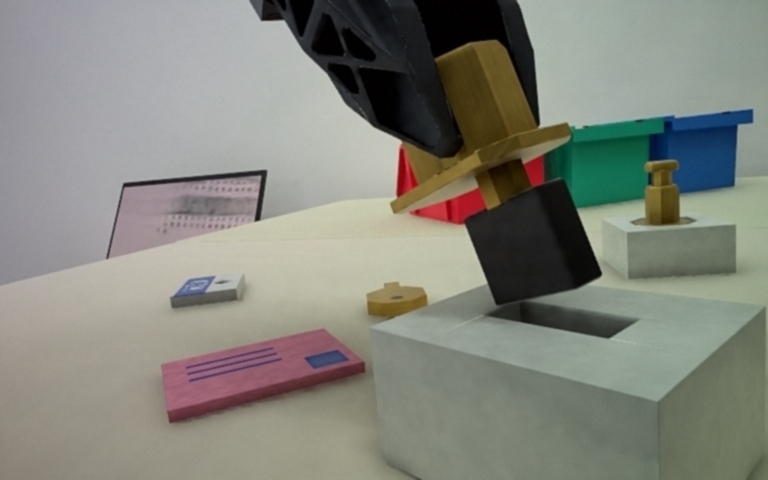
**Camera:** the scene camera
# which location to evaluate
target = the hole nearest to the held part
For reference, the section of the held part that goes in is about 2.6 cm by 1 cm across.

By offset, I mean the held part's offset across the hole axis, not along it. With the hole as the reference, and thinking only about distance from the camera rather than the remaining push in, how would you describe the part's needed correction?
Closer to the camera

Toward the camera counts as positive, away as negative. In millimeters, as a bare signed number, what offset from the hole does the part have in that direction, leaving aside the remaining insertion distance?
-2

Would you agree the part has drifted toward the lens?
No

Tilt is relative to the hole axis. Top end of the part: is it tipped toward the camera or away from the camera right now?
away

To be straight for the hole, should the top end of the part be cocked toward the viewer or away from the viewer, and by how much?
Toward the viewer, 8°

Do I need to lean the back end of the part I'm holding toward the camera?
Yes.

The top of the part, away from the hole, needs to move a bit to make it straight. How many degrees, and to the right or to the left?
18° to the right

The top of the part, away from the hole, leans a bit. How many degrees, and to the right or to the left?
18° to the left

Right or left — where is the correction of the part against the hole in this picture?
Right

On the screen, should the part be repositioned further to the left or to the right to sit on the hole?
It should be repositioned further to the right.
